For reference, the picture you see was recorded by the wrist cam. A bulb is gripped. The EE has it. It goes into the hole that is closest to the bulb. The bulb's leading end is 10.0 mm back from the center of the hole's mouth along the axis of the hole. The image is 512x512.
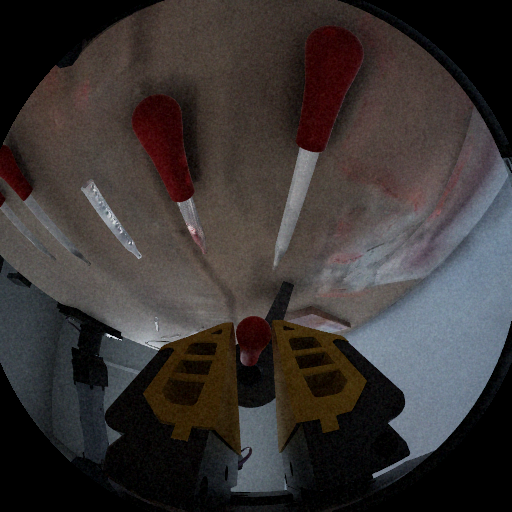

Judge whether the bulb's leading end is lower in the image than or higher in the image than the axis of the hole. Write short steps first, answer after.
Leading end at (248, 358), hole at (250, 375)
Gap along the axis ≈ 10.0 mm
Pushed straight in, it lands at (248, 359)
Its miss has a component of 15.4 px toward the top of the picture
Scale that way ≈ 1.51 px/mm
Offset = 15.4 / 1.51 = 10.2 mm
=> higher
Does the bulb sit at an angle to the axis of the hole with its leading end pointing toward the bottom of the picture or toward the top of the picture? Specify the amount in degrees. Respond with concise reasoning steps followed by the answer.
Leading end at (248, 358)
30 mm back along its center line: (253, 336)
If it were straight, that would be at (250, 353)
The difference has a component of 17.7 px toward the top of the picture
At about 2.16 px/mm, that's 17.7 / 2.16 = 8.2 mm
Its tail end leans asin(8.2 / 30) = 16° that way, so its leading end points toward the bottom of the picture
=> down, 16°
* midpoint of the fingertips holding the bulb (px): (252, 327)
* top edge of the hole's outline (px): (250, 361)
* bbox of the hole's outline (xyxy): [236, 361, 264, 388]
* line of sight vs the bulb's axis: 20°
